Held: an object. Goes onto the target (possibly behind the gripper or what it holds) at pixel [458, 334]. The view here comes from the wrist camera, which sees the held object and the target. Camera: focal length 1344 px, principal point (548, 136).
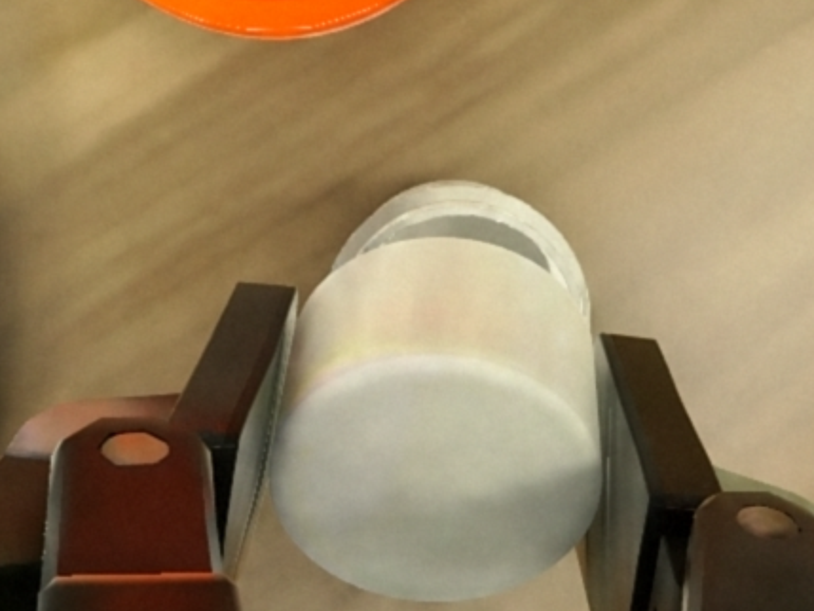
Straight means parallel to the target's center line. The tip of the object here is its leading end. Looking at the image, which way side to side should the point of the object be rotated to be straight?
Left

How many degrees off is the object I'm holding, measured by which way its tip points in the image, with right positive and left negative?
2.3°

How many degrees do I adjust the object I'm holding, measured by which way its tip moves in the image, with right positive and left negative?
-2.3°

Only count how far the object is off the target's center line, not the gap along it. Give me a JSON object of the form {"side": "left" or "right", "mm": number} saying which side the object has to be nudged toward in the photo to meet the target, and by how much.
{"side": "right", "mm": 1.8}

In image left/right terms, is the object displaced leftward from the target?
Yes

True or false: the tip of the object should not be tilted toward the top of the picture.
True

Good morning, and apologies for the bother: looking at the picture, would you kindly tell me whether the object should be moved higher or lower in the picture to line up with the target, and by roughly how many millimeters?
Higher, by 1.5 mm
